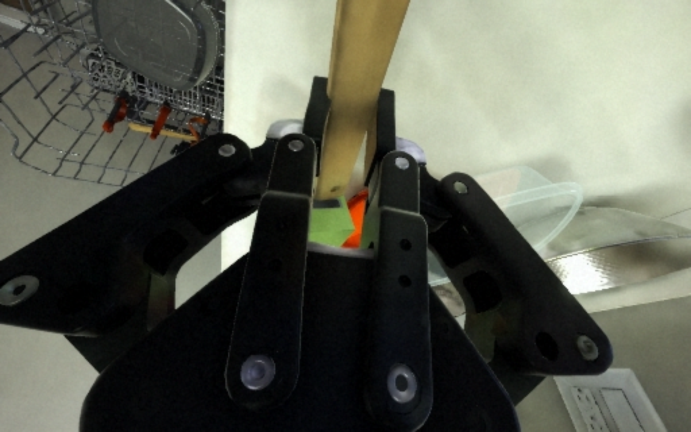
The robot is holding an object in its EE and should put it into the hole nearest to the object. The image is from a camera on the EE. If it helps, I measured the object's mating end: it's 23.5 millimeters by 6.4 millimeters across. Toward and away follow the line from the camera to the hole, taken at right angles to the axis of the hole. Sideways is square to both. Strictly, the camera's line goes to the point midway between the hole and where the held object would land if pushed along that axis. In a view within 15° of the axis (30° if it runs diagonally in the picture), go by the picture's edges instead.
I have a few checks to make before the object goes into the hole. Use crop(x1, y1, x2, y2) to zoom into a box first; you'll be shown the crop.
crop(260, 120, 400, 260)
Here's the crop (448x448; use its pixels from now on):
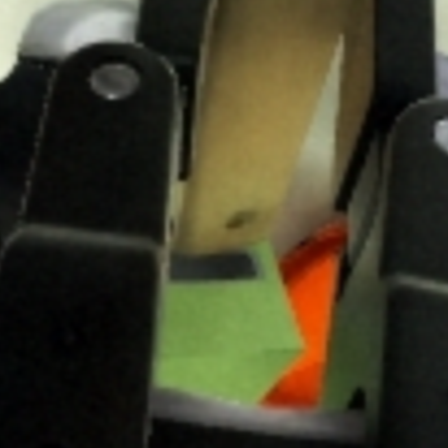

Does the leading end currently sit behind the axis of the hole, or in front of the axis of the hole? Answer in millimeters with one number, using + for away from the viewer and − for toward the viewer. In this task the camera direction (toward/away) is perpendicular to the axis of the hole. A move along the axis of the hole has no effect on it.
0.7

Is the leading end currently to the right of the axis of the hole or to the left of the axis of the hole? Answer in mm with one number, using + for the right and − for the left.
-0.6

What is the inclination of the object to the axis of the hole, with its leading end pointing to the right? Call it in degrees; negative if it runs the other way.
7

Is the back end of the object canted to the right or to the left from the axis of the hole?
Left

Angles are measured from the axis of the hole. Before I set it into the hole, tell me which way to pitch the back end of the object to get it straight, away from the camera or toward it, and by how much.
Away from the camera by 19°

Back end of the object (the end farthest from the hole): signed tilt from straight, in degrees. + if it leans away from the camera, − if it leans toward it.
-19°

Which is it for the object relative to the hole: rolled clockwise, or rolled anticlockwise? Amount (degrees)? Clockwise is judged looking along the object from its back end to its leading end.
0°

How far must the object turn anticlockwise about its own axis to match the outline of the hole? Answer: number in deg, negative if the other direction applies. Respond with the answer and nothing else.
0

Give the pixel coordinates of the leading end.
(220, 241)

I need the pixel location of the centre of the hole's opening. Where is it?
(207, 266)

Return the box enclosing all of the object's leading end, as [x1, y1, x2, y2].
[176, 224, 262, 258]

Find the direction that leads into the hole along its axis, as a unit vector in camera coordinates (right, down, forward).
[-0.39, 0.51, 0.77]

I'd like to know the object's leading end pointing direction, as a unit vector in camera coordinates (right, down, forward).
[-0.16, 0.32, 0.93]

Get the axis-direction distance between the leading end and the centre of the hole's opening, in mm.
9.7

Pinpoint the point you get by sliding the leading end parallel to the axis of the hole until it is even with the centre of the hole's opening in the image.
(206, 263)

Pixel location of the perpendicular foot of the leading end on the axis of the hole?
(221, 244)
